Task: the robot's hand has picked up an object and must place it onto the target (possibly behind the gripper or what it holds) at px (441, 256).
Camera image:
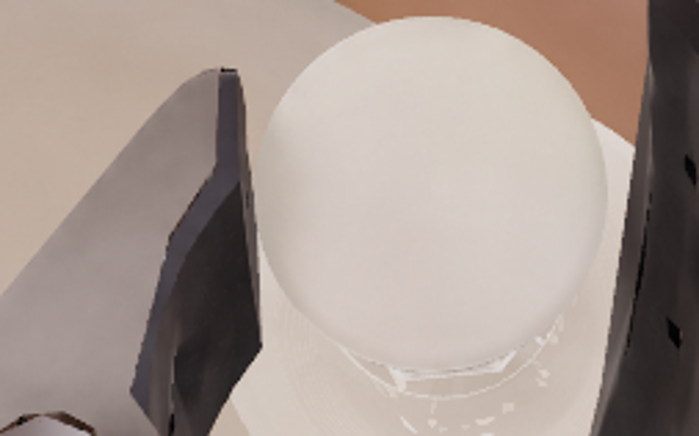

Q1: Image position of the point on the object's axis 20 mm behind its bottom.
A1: [428, 184]
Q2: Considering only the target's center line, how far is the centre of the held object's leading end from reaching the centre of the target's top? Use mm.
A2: Hard to tell from nearly end-on: probably 6 to 22 mm. A look from the side would help.
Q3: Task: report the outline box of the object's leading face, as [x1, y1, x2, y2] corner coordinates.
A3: [271, 47, 594, 372]
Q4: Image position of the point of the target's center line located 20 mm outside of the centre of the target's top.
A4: [439, 240]
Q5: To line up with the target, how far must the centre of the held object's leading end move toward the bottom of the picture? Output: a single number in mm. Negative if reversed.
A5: 4
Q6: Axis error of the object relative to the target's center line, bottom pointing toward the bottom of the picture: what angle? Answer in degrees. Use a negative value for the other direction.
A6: -1.0
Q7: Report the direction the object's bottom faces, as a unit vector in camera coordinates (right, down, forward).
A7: [0.01, 0.24, 0.97]
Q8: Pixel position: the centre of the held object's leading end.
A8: [432, 205]
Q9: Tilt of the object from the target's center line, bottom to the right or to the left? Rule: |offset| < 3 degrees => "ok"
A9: ok
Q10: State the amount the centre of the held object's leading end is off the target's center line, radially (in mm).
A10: 5 mm
